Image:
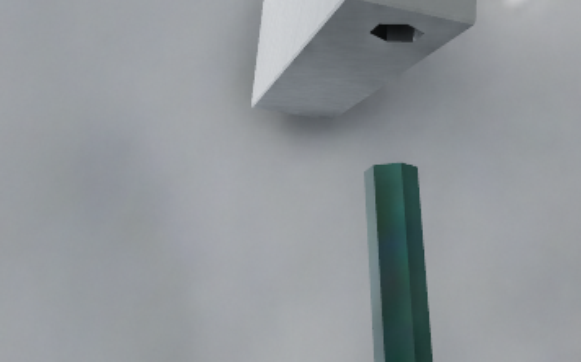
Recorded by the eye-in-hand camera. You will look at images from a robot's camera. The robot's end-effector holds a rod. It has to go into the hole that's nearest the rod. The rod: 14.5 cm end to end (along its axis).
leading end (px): (390, 169)
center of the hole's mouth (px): (396, 33)
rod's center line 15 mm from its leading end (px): (397, 272)
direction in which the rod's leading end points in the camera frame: [-0.06, -0.95, 0.31]
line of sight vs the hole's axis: 69°
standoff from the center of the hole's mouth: 21.2 mm
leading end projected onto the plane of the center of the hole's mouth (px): (399, 34)
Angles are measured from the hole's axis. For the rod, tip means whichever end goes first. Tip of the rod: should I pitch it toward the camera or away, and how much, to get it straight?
Toward, 4°
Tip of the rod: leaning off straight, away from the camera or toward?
Away
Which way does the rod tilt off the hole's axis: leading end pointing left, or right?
left
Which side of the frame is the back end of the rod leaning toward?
Right
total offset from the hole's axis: 0.6 mm
